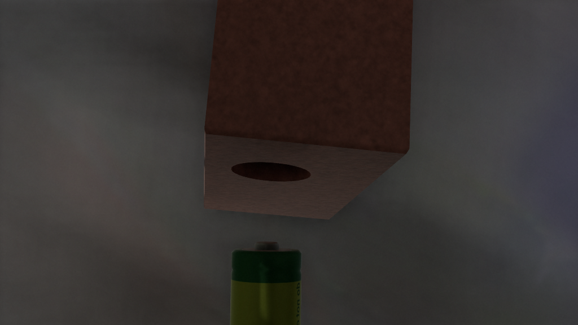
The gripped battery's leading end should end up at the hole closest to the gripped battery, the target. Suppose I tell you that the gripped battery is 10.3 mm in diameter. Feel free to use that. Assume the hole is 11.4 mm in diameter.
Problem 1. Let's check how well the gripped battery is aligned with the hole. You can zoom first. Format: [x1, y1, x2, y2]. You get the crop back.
[130, 80, 370, 320]
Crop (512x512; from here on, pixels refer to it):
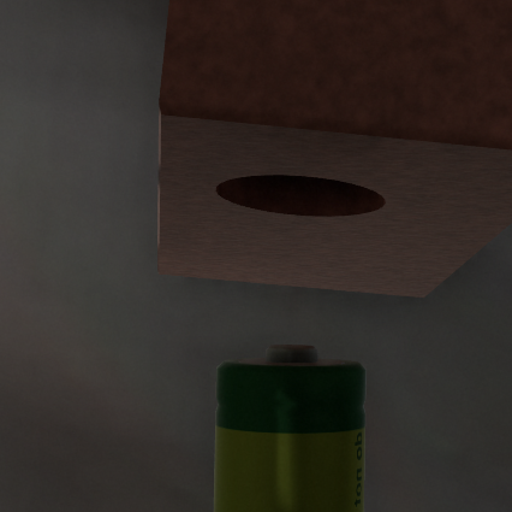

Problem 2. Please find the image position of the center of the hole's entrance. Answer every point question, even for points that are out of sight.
(300, 196)

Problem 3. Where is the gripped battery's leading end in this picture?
(291, 345)

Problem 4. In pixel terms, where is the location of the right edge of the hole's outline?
(385, 203)

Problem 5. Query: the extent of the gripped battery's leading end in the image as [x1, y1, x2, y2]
[217, 341, 365, 350]

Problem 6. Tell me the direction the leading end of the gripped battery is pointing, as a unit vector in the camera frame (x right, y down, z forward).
[0.02, -1.00, 0.06]

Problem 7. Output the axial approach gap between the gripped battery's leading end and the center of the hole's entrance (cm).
0.94 cm

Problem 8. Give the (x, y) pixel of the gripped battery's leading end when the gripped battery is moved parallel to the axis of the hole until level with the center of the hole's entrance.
(302, 212)

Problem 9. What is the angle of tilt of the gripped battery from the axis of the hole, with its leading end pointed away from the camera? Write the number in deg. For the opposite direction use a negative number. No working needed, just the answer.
-11

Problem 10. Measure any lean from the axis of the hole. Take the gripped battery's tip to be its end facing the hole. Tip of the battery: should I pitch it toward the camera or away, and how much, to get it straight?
Away, 11°

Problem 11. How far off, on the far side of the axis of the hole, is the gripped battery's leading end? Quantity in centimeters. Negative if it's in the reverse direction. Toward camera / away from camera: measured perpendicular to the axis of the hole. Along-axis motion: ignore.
0.48

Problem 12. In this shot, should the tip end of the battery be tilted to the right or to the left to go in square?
It should be tilted to the right.

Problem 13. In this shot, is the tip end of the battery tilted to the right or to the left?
It's tilted to the left.
